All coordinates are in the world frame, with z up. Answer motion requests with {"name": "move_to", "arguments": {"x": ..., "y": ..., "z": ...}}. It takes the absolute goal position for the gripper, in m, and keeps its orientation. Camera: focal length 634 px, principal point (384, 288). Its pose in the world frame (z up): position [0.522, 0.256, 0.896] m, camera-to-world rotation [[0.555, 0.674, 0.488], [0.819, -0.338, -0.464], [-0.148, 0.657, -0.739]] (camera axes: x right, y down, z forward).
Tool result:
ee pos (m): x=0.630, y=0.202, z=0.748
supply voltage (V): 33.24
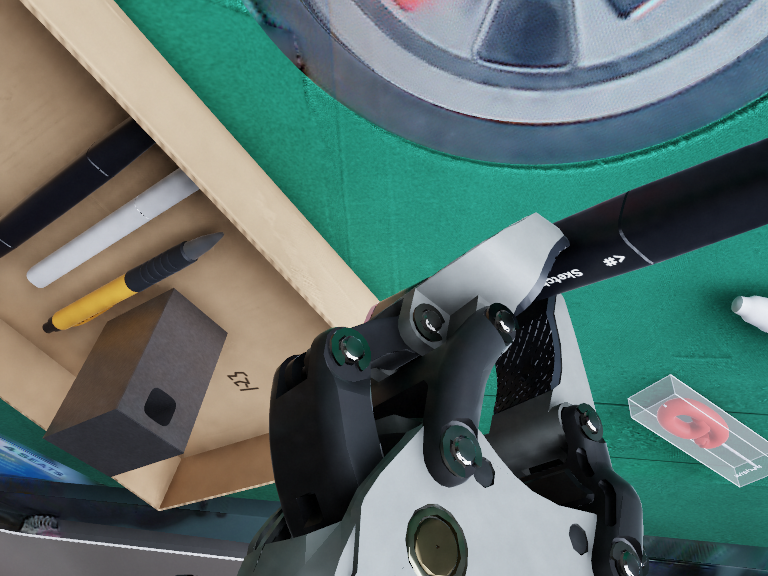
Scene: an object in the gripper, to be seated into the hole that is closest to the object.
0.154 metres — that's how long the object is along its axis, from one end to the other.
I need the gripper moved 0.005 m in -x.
{"name": "move_to", "arguments": {"x": 0.625, "y": 0.202, "z": 0.748}}

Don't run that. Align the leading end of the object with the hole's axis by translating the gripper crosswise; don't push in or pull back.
{"name": "move_to", "arguments": {"x": 0.629, "y": 0.202, "z": 0.748}}
